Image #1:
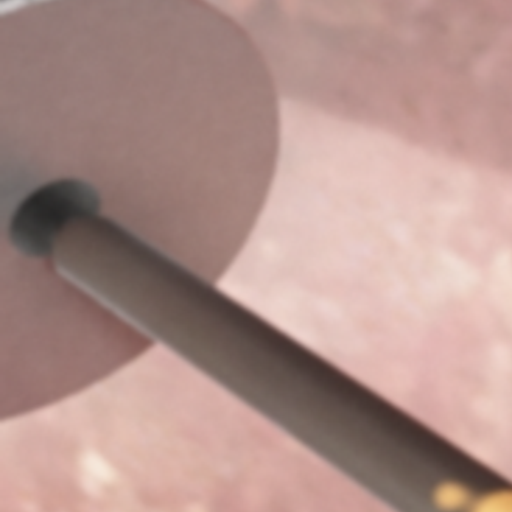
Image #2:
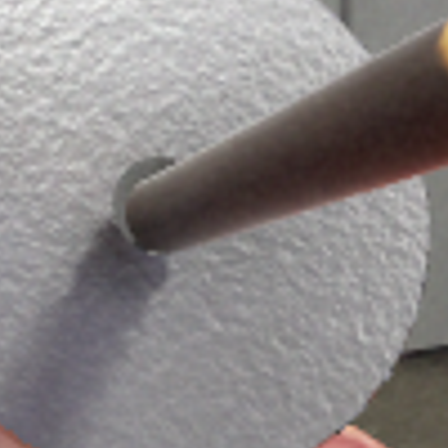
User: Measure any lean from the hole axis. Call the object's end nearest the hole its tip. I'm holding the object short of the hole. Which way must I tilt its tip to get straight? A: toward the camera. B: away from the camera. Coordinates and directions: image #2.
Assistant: B

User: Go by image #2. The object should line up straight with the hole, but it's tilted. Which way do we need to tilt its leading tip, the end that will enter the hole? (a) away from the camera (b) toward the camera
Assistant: a

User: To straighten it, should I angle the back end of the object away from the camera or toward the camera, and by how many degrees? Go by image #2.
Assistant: Toward the camera, 4 degrees

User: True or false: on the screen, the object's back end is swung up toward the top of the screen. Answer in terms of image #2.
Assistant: True

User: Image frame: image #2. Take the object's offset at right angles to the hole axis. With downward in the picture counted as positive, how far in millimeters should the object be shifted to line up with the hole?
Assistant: -1 mm

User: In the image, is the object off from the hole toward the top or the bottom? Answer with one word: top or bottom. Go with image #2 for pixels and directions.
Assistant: bottom

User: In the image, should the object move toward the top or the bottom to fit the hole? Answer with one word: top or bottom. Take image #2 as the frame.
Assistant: top

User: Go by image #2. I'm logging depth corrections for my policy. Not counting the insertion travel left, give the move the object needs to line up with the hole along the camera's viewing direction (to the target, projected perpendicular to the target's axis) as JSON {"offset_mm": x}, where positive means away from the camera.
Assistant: {"offset_mm": 1}

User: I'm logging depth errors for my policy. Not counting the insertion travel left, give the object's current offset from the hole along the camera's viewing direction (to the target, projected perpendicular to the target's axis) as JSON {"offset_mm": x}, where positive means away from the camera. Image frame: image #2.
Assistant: {"offset_mm": -1}

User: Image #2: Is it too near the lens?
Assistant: Yes
